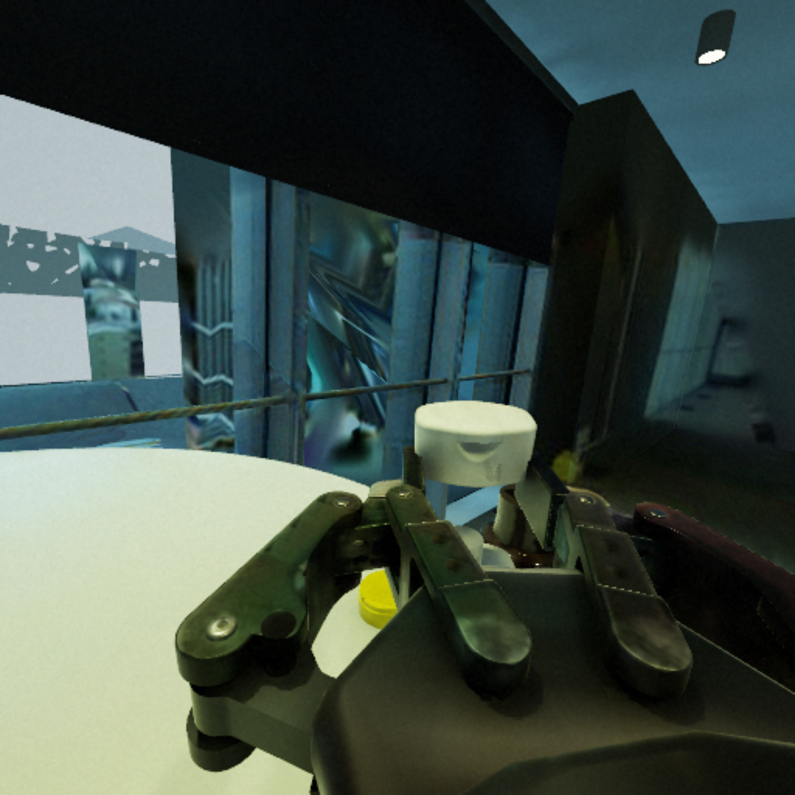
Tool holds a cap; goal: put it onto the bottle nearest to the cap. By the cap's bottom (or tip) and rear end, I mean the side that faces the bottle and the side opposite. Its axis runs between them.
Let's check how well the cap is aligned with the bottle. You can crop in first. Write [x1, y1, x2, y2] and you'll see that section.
[350, 410, 560, 620]
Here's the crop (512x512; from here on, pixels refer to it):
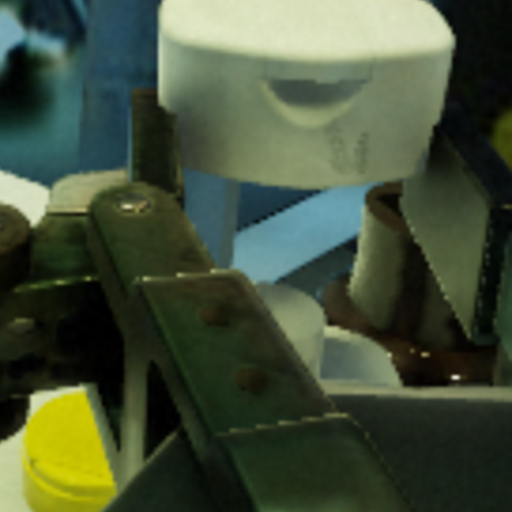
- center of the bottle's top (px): (274, 308)
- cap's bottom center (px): (291, 136)
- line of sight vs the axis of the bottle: 59.9 deg
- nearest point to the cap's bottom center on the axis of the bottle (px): (291, 137)
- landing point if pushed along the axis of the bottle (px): (274, 307)
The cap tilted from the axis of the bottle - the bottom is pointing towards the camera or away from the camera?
away
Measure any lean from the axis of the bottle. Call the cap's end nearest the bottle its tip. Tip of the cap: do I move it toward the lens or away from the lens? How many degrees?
Toward the lens, 10.8°
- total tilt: 10.8 deg
